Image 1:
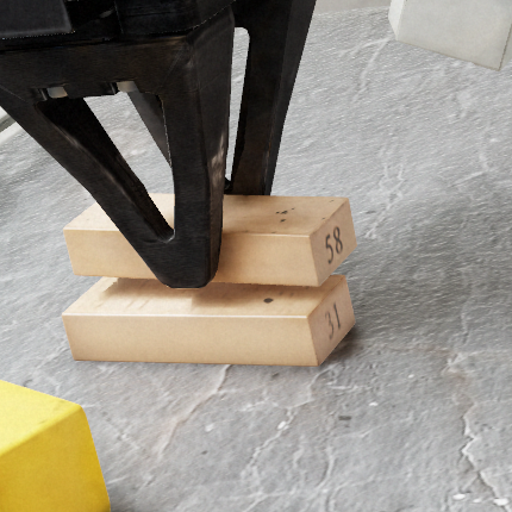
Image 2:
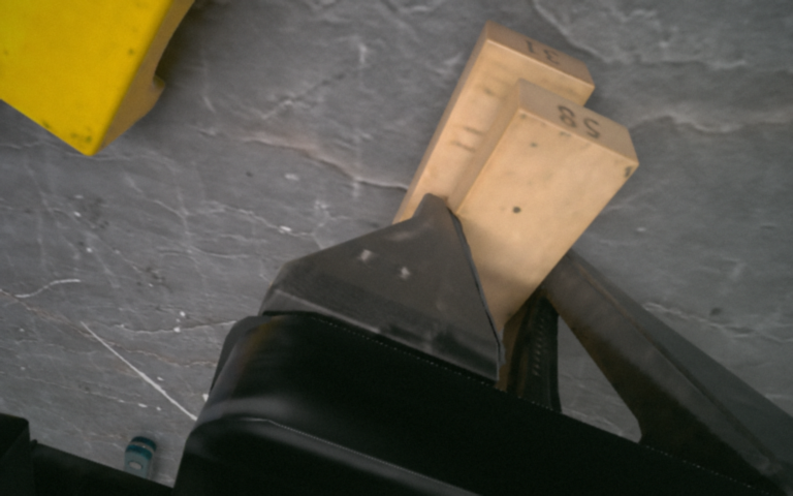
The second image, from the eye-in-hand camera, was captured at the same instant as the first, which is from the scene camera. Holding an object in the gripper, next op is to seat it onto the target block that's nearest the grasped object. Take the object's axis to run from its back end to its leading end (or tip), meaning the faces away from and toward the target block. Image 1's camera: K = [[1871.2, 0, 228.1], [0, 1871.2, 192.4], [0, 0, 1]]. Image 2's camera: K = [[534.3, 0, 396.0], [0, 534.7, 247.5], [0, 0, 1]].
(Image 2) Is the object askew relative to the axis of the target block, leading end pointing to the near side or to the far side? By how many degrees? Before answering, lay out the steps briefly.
If it were straight, the object would be seen about 36° from end-on
It's seen about 38° from end-on
Its back end leans 38 - 36 = 2° to the far side, so its leading end points to the near side
Answer: 2° to the near side

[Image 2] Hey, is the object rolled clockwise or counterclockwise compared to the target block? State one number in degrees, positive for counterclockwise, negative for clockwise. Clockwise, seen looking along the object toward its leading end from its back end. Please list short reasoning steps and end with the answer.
Across its leading end, its midline runs from (437, 216) to (528, 254)
Matched to the target block, that would run from (437, 216) to (529, 253)
So it's rolled about 1° clockwise
Answer: -1

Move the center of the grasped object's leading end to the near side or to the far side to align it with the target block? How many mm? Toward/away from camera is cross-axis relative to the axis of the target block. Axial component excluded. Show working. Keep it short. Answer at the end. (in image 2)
Image 2: leading end at (483, 235), target block at (462, 204)
Image 1: leading end at (213, 261), target block at (200, 294)
Let g be the gap along the axis, d the offset away from image 2's camera, and s the offset to the right in image 2
s ≈ 5.4 mm
In image 2 it looks 7.0 mm out along the axis: 0.54 g + 0.84 d - 0.03 s = 7.0
In image 1 it looks 7.5 mm out along the axis: 0.92 g - 0.07 d + 0.38 s = 7.5
Solving: g = 6.3 mm, d = 4.5 mm
Answer: 4.5 mm to the near side

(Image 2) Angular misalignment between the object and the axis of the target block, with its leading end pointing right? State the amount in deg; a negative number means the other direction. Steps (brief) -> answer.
Leading end at (483, 235)
10 mm back along its center line: (482, 262)
If it were straight, that would be at (483, 261)
The difference has a component of 0.5 px left
At about 4.51 px/mm, that's 0.5 / 4.51 = 0.1 mm
Its back end leans asin(0.1 / 10) = 1° that way, so its leading end points right
Answer: 1

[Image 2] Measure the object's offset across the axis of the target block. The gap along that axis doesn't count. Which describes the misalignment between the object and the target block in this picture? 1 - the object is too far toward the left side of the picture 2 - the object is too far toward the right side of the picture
2

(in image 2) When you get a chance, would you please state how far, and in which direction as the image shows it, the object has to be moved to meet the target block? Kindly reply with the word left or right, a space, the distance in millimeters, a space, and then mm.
left 5.4 mm

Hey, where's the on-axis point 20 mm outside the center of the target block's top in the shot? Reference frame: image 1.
(183, 225)

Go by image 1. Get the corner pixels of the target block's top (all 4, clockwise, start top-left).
(58, 314), (104, 273), (347, 273), (308, 317)

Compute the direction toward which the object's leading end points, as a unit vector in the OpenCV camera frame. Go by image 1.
[0.19, 0.92, 0.36]

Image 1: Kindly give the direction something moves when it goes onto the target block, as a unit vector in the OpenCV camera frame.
[0.22, 0.92, 0.34]

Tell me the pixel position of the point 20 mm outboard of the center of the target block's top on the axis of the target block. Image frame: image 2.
(458, 254)

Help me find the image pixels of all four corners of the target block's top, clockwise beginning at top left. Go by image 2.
(485, 35), (599, 86), (447, 319), (365, 288)

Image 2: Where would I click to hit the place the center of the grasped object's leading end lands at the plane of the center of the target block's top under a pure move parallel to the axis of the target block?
(484, 220)

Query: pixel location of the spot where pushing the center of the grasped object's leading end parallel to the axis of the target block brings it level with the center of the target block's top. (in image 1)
(218, 282)
